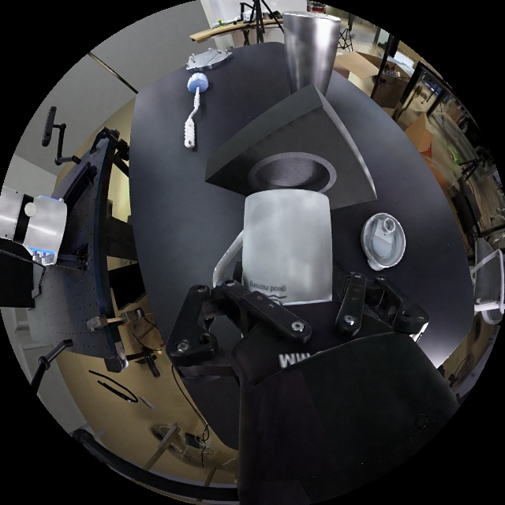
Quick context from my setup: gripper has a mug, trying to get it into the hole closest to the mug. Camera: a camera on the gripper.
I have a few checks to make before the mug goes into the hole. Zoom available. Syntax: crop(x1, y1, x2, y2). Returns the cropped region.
crop(190, 90, 430, 330)
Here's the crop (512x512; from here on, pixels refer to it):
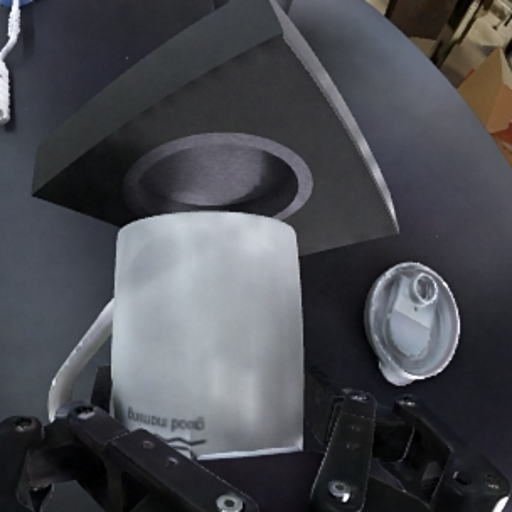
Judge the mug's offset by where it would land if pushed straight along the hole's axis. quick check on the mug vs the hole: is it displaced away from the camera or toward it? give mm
toward the camera, 12 mm
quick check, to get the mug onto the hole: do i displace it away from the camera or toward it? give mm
away from the camera, 12 mm
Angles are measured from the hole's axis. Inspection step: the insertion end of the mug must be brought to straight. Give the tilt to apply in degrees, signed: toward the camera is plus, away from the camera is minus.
-14°
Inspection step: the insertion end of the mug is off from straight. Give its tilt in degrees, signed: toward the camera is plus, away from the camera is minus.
14°
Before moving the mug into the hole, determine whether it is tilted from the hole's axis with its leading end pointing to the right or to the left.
right
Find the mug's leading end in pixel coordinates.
[207, 230]
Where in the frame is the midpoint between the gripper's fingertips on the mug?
[203, 372]
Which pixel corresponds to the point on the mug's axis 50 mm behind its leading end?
[209, 355]
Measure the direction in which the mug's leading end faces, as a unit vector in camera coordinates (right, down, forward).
[-0.02, -0.99, -0.12]
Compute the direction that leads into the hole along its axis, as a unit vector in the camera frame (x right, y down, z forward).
[0.00, -0.99, 0.14]
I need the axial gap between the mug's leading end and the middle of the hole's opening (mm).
24 mm
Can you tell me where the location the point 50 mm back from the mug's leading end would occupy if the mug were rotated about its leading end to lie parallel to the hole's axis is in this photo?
[213, 356]
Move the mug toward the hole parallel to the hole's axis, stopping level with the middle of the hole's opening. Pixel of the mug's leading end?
[202, 180]
